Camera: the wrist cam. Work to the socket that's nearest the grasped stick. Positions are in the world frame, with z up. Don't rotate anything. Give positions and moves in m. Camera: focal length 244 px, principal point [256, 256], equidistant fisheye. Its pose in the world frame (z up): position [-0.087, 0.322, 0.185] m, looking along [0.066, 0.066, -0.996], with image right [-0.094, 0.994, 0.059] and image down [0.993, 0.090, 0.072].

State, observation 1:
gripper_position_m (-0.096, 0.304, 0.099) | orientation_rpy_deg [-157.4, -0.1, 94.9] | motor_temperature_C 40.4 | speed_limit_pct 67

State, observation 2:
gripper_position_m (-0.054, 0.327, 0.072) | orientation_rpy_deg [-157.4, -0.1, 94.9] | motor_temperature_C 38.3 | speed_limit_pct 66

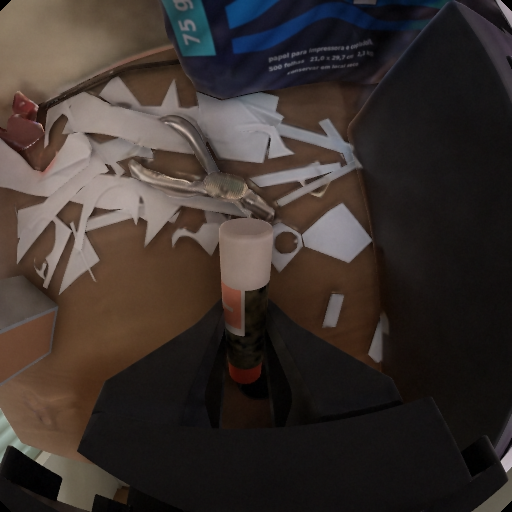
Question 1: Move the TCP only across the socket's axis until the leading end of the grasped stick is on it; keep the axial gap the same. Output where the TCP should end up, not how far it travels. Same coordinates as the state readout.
(-0.052, 0.334, 0.077)
